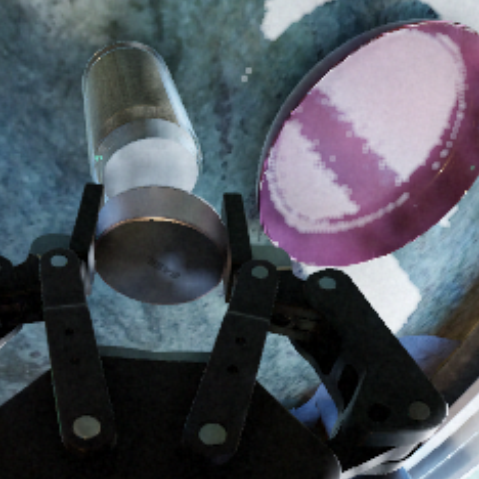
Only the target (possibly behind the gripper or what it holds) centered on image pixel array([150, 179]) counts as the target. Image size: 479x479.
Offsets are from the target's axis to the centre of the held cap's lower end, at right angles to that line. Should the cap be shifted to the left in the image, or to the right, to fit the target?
It should be shifted to the right.

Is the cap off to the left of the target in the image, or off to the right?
It's off to the left.

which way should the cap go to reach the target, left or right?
right

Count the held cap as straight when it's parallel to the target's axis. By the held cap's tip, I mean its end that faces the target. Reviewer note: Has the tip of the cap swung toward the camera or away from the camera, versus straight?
The tip has swung 4° away from the camera.

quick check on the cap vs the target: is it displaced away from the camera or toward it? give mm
away from the camera, 5.5 mm

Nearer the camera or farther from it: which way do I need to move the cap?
Nearer the camera.

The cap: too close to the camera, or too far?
Too far

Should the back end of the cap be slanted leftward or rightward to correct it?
It should be slanted rightward.

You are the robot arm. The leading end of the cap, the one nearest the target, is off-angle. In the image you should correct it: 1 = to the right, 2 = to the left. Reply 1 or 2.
2
